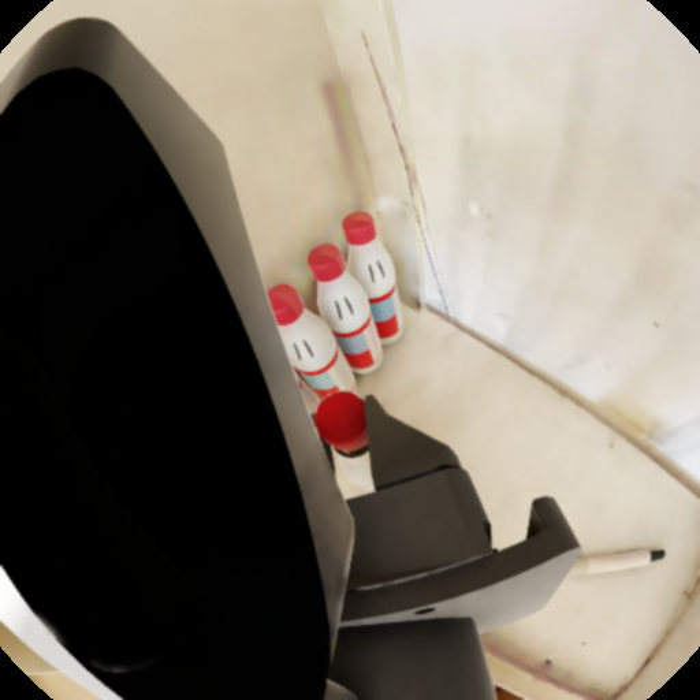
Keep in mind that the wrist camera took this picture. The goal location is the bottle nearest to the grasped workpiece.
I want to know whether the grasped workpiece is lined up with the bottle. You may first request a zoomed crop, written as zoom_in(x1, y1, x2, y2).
zoom_in(270, 360, 410, 500)
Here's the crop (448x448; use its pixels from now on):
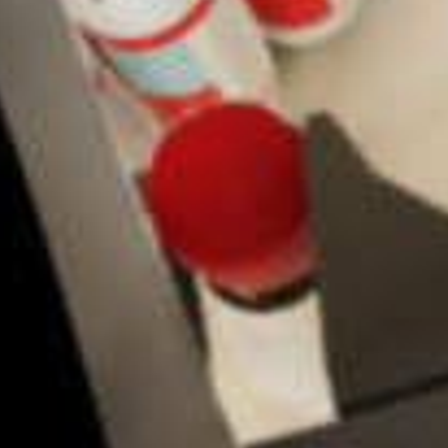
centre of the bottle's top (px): [264, 242]
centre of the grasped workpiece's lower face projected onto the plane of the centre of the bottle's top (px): [258, 213]
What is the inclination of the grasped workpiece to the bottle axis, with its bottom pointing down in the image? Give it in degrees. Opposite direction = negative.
0
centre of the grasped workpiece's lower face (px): [254, 207]
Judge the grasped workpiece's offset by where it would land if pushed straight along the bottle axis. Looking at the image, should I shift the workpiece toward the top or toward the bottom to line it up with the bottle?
Shift it toward the bottom of the image.
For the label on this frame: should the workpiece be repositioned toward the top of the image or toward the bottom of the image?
Bottom
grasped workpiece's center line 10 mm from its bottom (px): [233, 188]
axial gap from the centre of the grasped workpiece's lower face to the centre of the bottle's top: 2.8 mm
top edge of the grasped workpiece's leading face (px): [253, 127]
